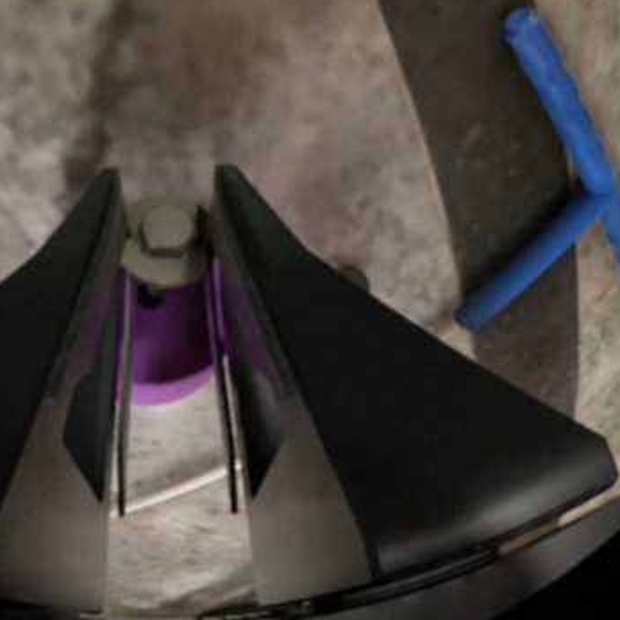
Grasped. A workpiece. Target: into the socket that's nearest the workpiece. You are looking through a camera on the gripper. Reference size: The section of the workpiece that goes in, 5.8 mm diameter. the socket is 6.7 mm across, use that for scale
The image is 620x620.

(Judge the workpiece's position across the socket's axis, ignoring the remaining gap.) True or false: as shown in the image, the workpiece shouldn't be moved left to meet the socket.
False
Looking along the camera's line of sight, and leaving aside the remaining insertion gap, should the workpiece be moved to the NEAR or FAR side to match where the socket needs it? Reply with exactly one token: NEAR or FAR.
NEAR
